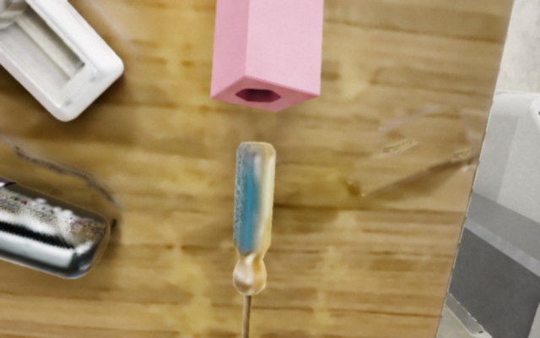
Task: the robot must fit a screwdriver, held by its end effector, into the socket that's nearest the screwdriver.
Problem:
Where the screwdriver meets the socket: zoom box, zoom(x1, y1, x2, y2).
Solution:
zoom(100, 48, 390, 338)
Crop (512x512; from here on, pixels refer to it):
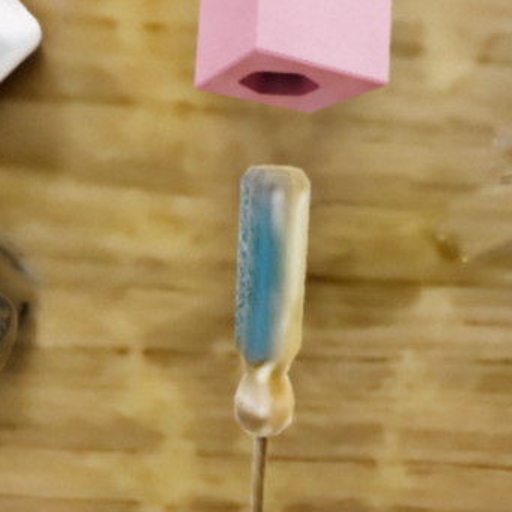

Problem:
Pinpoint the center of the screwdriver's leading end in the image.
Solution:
(276, 165)

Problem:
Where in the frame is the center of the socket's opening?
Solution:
(279, 84)

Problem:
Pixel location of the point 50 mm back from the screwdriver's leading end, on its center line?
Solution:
(264, 399)

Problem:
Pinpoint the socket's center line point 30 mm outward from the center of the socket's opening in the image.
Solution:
(270, 240)

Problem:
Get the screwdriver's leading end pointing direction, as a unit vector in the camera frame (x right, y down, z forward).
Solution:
[0.06, -0.98, -0.18]

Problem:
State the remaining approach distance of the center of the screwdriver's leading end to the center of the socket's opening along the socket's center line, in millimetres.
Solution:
15.1 mm

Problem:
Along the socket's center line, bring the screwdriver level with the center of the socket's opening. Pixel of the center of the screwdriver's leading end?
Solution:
(280, 90)

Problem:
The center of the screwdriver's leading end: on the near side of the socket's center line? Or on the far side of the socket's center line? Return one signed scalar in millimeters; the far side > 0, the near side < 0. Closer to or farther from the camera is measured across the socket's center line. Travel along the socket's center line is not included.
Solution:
4.1

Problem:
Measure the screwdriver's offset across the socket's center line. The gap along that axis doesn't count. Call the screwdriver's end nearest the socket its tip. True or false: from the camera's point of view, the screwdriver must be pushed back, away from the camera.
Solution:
False

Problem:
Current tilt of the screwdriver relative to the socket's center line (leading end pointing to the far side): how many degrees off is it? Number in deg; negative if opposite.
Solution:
-15

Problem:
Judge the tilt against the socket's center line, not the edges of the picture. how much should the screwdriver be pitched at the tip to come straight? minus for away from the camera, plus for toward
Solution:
-15°
